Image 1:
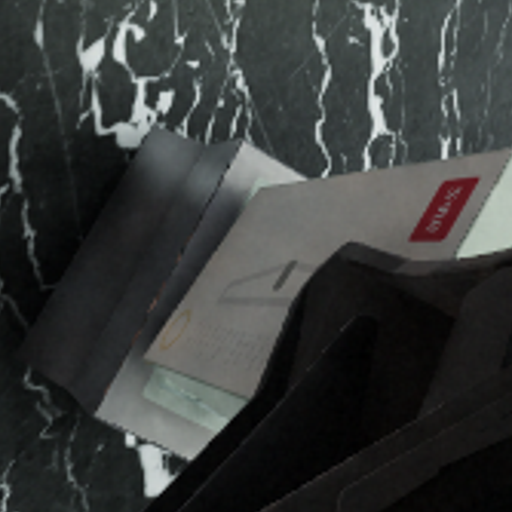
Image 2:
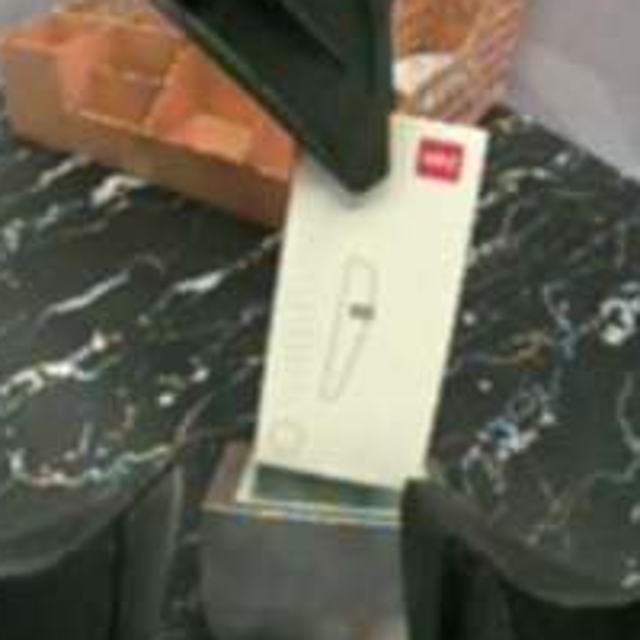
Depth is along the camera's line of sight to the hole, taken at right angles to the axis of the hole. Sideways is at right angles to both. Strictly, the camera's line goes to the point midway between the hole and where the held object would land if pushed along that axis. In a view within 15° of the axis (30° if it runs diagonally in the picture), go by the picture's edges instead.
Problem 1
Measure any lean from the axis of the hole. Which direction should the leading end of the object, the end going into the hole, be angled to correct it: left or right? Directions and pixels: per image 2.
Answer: right

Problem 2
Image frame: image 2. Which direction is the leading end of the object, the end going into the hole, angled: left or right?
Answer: left

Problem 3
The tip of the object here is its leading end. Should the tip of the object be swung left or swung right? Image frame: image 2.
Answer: It should be swung right.

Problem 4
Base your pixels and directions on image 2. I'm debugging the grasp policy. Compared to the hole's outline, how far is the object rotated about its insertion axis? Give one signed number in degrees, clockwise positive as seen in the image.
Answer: 8°

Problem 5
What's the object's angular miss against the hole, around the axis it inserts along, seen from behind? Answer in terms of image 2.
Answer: 8 degrees clockwise

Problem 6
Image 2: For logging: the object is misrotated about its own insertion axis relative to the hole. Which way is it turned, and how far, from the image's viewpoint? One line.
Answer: clockwise 8 degrees

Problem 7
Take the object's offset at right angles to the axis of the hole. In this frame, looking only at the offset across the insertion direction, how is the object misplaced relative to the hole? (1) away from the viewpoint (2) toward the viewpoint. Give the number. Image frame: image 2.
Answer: 1

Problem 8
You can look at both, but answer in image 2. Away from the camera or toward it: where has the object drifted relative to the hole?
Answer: Away from it
